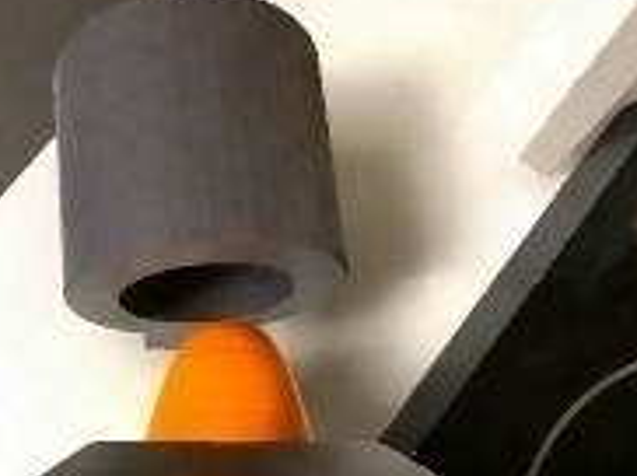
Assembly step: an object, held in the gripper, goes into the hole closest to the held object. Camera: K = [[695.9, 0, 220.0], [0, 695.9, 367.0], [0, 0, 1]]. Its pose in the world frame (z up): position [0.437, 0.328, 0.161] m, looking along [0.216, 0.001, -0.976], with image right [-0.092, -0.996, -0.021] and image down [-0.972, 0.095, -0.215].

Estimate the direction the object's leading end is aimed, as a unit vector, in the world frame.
[0.99, -0.11, 0.00]
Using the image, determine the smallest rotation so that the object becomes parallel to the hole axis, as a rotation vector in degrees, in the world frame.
[0, 0, 6]
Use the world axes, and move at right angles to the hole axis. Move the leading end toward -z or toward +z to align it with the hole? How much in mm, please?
+z, 2 mm
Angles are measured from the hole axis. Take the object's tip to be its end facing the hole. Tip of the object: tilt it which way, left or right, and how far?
6° to the left
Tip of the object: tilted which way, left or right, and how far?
6° to the right
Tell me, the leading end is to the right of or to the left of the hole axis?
Right
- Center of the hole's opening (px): x=207, y=296
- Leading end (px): x=229, y=322
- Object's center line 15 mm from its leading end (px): x=228, y=402
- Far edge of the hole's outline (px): x=211, y=321
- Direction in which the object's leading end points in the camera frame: [0.01, -0.98, 0.22]
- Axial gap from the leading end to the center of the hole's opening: 5 mm
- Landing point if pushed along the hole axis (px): x=227, y=297
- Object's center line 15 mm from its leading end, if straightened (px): x=237, y=402
